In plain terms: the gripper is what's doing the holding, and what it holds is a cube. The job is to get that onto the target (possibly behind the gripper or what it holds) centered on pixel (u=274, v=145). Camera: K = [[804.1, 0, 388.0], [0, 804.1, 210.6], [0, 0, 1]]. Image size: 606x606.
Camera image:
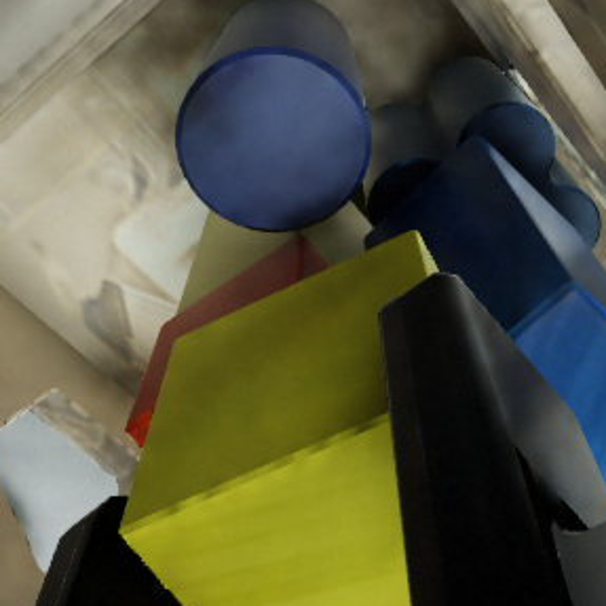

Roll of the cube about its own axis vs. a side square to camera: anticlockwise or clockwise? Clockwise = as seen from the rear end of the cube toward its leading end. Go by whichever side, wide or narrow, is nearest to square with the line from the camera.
Anticlockwise
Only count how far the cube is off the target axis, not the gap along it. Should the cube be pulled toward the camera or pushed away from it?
pulled
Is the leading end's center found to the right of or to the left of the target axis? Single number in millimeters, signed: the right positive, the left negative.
10.5
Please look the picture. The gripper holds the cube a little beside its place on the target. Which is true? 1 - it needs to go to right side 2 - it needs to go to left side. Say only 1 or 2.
2
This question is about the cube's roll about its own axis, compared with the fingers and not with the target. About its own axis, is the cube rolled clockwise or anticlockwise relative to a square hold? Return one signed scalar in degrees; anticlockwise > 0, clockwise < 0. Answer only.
-12.2
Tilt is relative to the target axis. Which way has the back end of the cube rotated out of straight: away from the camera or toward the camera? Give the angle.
Away from the camera, 2.5°
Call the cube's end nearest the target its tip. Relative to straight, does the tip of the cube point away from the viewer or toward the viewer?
toward
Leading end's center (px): (353, 380)
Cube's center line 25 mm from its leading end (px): (363, 559)
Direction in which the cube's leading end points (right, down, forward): [-0.07, -0.42, 0.90]
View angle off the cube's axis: 36.9°
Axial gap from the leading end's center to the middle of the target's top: 36.9 mm
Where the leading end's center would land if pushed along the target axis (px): (342, 244)
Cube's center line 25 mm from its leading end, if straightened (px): (366, 549)
